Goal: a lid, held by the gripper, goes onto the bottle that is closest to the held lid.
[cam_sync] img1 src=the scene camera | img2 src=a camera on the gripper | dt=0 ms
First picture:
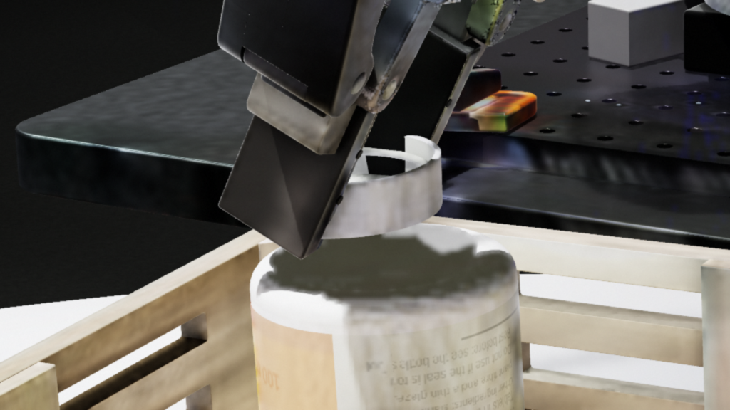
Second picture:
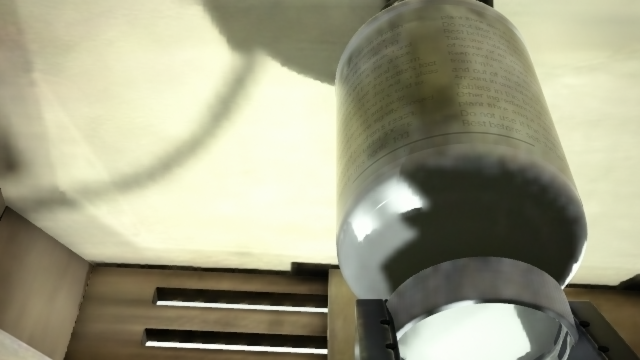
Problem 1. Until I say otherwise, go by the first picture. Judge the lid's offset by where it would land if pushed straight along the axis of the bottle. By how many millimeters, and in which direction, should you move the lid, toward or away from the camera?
1.5 mm toward the camera

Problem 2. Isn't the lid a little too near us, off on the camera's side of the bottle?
No

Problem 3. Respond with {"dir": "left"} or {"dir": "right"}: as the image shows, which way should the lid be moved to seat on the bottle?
{"dir": "right"}

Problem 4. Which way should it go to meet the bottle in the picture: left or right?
Right
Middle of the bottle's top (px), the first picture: (381, 257)
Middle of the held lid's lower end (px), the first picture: (346, 210)
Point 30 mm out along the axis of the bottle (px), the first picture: (372, 117)
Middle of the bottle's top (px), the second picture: (462, 262)
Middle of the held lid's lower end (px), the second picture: (473, 318)
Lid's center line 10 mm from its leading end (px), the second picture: (480, 357)
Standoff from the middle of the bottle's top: 10.3 mm
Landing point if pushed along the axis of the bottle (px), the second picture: (467, 281)
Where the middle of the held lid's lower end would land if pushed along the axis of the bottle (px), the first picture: (350, 257)
